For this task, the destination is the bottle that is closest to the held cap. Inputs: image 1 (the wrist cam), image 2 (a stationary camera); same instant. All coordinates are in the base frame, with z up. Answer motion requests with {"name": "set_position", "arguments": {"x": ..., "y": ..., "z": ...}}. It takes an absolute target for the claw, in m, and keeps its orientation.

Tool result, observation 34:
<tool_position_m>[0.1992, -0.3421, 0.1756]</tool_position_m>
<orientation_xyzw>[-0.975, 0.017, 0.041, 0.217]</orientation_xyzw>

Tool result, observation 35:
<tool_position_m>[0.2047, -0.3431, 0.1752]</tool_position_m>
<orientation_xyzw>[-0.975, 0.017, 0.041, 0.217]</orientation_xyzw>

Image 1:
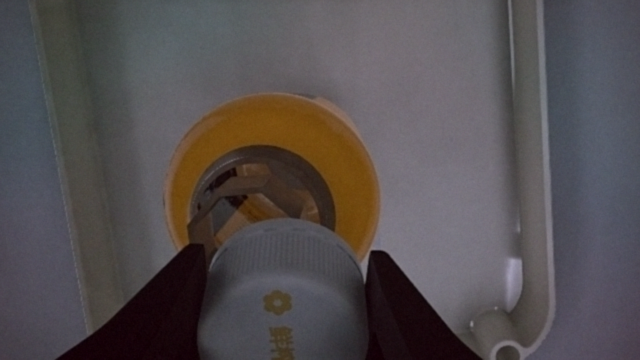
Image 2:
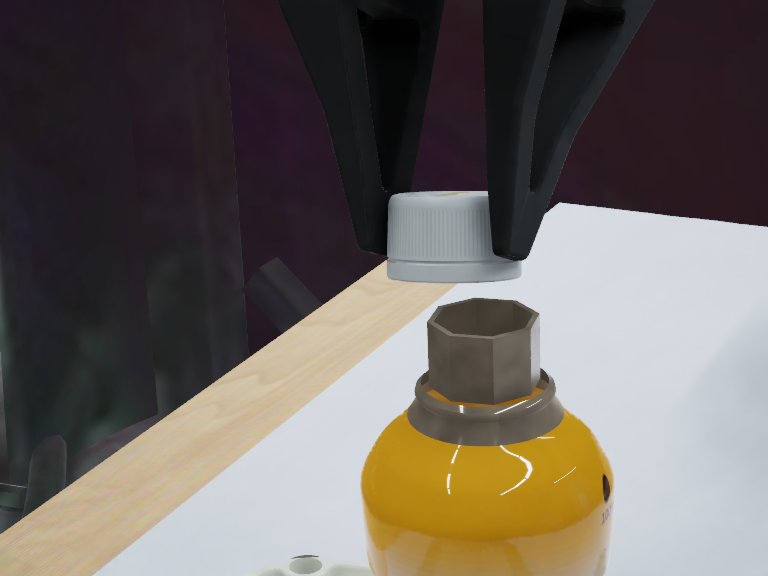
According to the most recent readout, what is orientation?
[-0.975, 0.017, 0.041, 0.217]
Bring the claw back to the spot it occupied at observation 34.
{"name": "set_position", "arguments": {"x": 0.1992, "y": -0.3421, "z": 0.1756}}
